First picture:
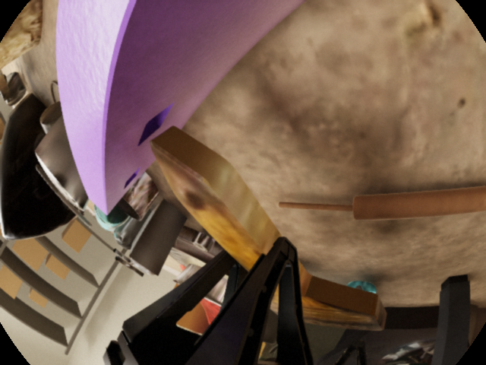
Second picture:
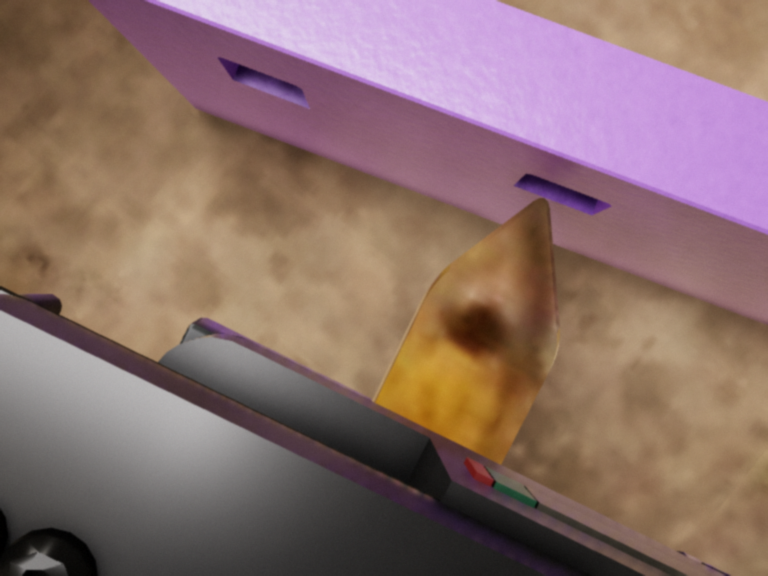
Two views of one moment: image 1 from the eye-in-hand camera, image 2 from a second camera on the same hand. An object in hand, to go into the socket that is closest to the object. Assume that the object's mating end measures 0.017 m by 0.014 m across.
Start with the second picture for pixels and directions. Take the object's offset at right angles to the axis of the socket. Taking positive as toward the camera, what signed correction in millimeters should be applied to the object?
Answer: +1 mm

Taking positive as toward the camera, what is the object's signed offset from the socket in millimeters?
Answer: -1 mm

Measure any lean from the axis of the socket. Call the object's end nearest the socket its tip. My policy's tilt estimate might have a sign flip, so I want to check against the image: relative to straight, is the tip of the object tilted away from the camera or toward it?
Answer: The tip is tilted away from the camera.

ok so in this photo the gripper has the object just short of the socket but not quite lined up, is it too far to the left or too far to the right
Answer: too far to the left

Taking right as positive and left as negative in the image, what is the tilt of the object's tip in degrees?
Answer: 4°
